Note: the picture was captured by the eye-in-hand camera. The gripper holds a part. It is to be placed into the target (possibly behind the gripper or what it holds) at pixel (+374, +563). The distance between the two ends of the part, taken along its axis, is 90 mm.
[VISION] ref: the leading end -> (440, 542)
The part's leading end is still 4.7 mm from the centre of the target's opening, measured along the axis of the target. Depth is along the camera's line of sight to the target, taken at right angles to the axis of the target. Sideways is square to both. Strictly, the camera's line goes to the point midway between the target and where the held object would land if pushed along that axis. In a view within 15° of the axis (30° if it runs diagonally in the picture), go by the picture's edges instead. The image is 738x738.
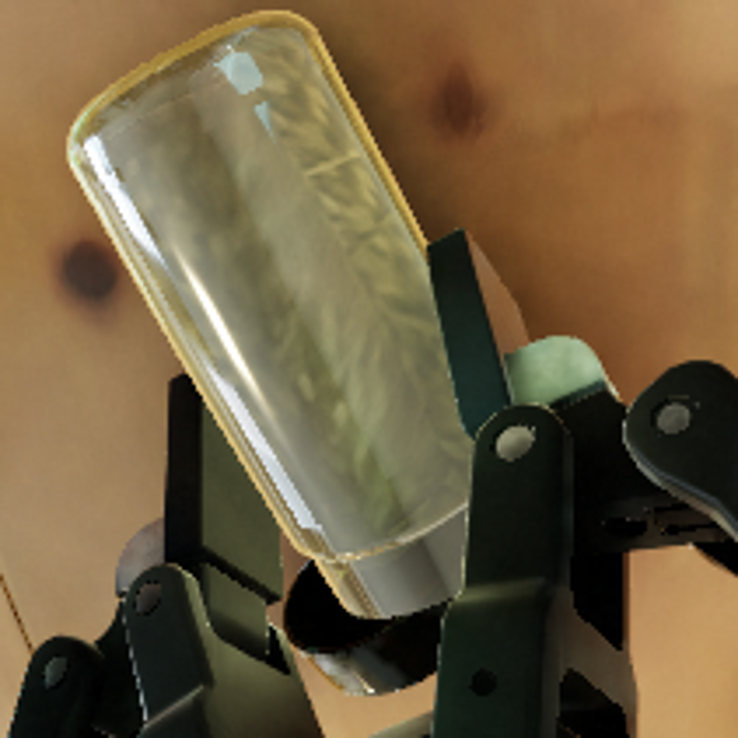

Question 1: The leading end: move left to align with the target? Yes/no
yes
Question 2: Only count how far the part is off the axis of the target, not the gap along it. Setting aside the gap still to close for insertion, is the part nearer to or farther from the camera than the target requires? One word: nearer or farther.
nearer
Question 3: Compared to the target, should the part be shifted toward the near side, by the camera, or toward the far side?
Toward the far side, 17 mm.
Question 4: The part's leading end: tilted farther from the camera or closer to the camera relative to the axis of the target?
closer
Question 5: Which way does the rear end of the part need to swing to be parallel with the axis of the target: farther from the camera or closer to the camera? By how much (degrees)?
6 degrees closer
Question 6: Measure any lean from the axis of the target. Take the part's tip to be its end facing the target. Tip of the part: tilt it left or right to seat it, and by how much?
Right by 7°
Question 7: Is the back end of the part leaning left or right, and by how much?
Right, 7°
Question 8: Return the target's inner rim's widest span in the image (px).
218
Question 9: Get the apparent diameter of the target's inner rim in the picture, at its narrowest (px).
107
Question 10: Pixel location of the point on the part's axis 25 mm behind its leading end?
(371, 420)
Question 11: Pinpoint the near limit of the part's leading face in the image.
(480, 581)
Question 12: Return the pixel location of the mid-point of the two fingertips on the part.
(337, 332)
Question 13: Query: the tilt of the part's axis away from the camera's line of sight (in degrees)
65
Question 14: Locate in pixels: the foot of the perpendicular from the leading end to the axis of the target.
(360, 546)
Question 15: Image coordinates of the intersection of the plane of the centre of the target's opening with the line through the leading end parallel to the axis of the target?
(454, 560)
